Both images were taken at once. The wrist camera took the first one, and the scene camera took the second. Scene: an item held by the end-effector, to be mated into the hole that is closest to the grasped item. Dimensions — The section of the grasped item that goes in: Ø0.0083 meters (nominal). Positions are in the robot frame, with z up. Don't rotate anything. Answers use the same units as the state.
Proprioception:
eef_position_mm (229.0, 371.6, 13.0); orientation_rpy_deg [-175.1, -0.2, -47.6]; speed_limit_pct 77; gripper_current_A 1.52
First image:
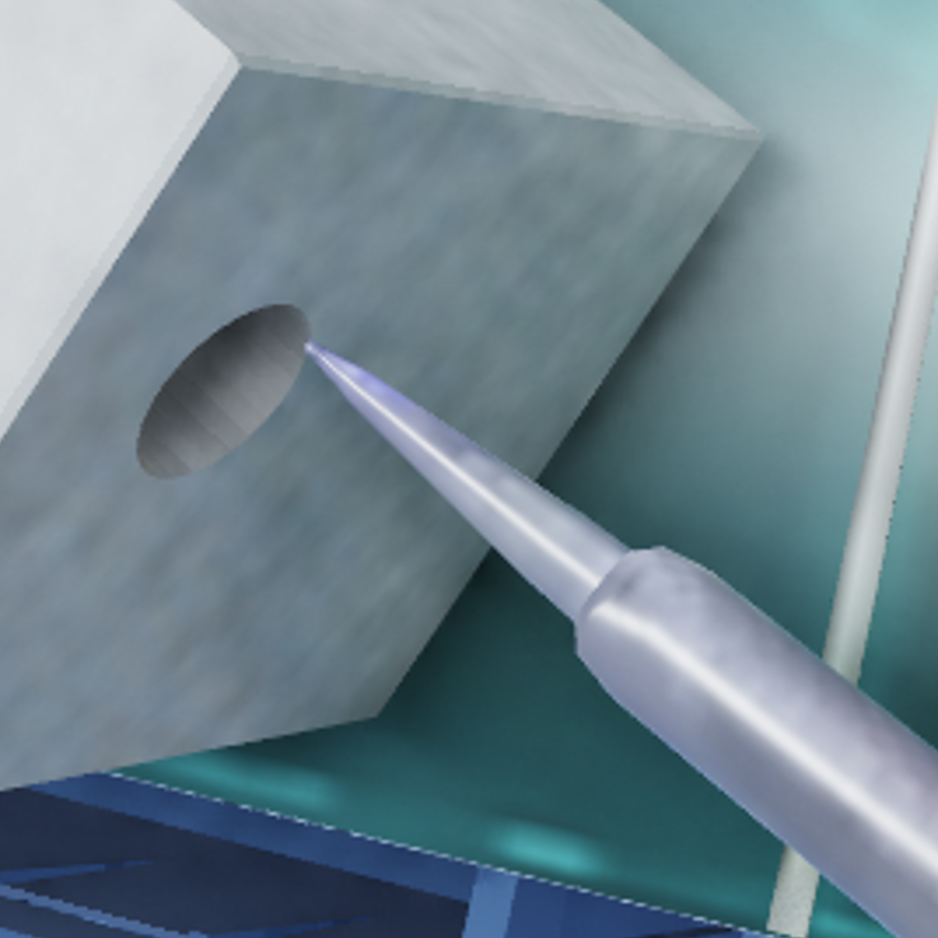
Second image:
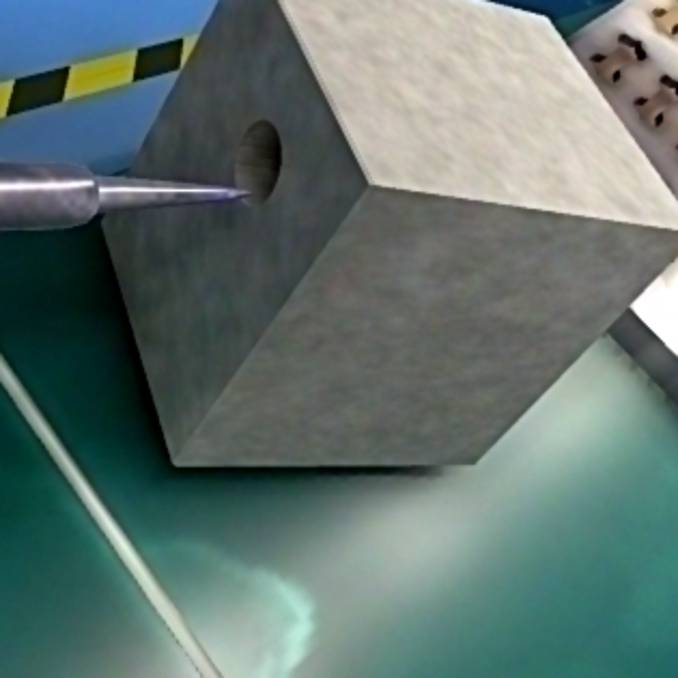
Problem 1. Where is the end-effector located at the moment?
(229.0, 371.6, 13.0)

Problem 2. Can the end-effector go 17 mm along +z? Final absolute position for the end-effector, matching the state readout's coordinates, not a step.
(229.0, 371.6, 30.0)
